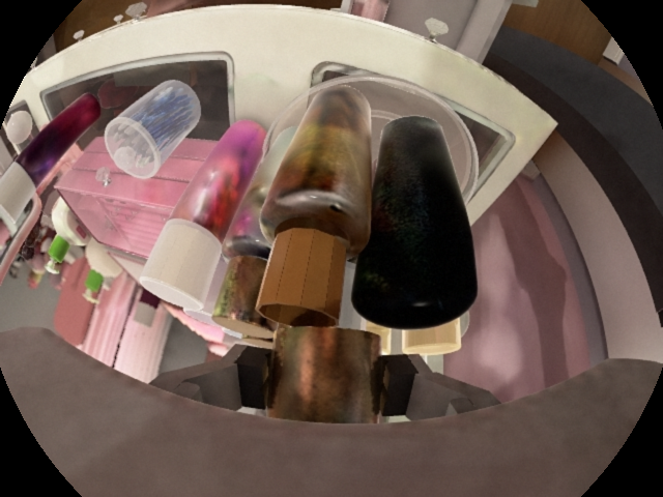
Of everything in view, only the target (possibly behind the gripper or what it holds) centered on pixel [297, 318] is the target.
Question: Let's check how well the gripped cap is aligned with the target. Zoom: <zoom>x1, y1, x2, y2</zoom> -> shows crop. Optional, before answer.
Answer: <zoom>220, 210, 460, 450</zoom>
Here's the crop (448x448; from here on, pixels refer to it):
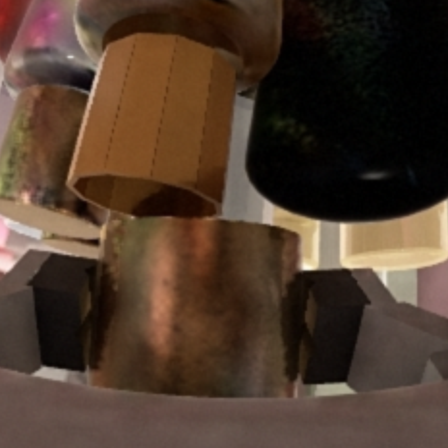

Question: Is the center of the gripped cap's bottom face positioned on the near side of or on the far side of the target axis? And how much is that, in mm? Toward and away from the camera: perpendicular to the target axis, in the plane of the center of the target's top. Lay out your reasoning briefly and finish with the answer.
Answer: Leading end at [202, 238], target at [144, 202]
Gap along the axis ≈ 6.9 mm
Pushed straight on, it lands at [205, 205]
Its miss has a component of 5.4 px to the near side
Scale that way ≈ 1.28 px/mm
Offset = 5.4 / 1.28 = 4.2 mm
Answer: 4.2 mm to the near side

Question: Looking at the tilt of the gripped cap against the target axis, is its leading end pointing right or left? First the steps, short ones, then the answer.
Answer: Leading end at [202, 238]
30 mm back along its center line: [193, 385]
If it were straight, that would be at [184, 385]
The difference has a component of 9.6 px right
At about 5.34 px/mm, that's 9.6 / 5.34 = 1.8 mm
Its back end leans asin(1.8 / 30) = 3° that way, so its leading end points left
Answer: Left

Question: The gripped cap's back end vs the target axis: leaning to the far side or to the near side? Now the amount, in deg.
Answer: 2° to the far side

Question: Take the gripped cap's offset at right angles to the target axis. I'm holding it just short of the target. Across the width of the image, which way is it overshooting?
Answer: To the right.

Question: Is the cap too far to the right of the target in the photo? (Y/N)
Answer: Y
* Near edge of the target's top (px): [142, 176]
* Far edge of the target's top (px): [146, 220]
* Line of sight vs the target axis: 75°
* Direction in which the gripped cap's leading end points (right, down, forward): [0.05, -0.86, 0.52]
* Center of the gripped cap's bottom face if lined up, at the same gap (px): [139, 233]
